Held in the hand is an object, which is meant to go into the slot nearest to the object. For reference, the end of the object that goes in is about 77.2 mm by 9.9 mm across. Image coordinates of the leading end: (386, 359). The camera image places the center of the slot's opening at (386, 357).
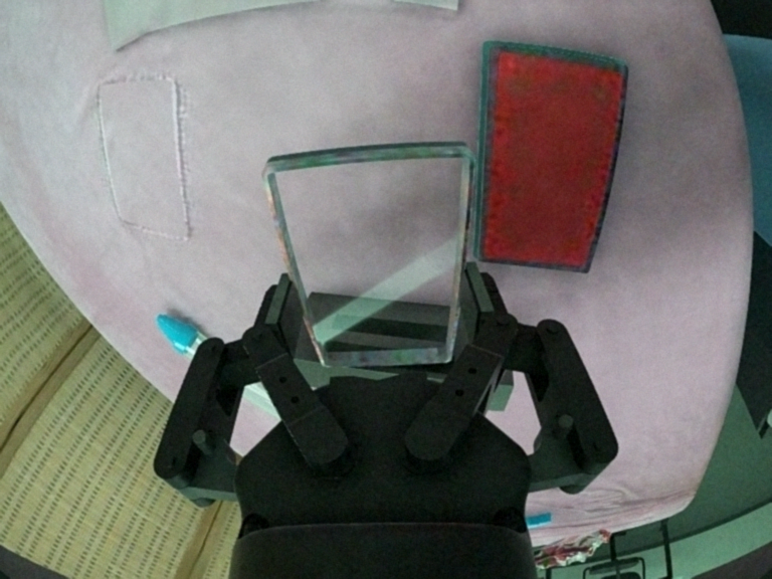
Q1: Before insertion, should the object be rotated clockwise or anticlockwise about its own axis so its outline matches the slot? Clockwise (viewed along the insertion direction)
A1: clockwise
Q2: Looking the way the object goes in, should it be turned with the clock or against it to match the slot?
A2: With it
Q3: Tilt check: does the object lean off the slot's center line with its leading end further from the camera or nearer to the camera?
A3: further
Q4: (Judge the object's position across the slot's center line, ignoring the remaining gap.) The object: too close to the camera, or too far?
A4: Too close
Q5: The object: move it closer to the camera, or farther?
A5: Farther
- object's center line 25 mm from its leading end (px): (385, 333)
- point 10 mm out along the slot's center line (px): (386, 345)
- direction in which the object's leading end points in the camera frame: [0.02, 0.71, 0.71]
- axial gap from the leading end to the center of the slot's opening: 2 mm
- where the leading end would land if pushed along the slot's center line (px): (386, 361)
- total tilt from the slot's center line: 7 deg
